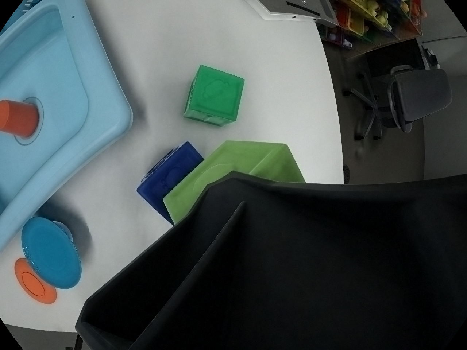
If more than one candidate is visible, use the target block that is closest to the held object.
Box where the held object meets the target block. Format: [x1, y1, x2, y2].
[100, 100, 330, 330]
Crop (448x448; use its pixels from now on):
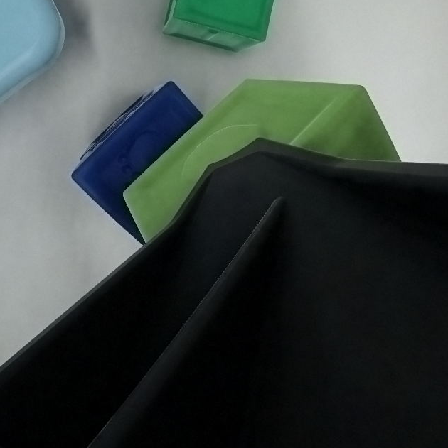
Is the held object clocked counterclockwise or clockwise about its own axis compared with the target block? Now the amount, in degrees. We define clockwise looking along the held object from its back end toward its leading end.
Clockwise, 1°
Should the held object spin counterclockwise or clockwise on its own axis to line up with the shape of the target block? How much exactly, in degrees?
Counterclockwise, 1°
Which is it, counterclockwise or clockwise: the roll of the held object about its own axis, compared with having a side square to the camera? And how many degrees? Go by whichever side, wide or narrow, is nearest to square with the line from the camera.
Clockwise, 13°
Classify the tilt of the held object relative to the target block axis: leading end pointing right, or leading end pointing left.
Left
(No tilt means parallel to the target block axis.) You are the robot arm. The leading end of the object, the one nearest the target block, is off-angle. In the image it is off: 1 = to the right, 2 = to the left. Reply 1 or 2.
2
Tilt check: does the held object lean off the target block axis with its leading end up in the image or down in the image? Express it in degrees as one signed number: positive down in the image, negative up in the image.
-4
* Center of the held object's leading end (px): (234, 189)
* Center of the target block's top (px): (167, 177)
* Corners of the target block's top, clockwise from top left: (68, 177), (171, 77), (258, 176), (166, 267)
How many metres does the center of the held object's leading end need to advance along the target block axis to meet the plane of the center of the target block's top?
Can't tell exactly from nearly end-on: about 0.0160 to 0.0310 m. A look from the side would help.
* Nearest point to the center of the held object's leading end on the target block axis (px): (176, 192)
